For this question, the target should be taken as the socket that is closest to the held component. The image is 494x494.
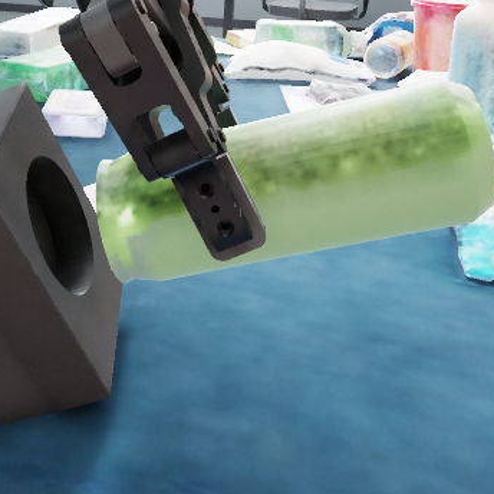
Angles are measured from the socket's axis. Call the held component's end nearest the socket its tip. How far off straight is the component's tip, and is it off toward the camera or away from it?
2°, toward the camera

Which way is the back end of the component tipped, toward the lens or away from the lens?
Away from the lens

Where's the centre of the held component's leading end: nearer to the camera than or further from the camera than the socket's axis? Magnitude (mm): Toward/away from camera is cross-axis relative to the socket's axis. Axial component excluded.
further, 2.1 mm

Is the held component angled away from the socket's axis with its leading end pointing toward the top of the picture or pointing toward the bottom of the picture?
up

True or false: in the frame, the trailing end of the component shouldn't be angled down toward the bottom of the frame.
True
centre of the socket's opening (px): (62, 224)
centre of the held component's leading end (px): (114, 221)
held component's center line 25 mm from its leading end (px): (171, 209)
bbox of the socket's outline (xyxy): [26, 155, 93, 294]
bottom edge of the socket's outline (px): (84, 294)
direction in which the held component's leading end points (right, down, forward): [-0.96, 0.22, 0.17]
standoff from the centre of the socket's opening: 21.7 mm
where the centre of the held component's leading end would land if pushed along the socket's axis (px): (68, 236)
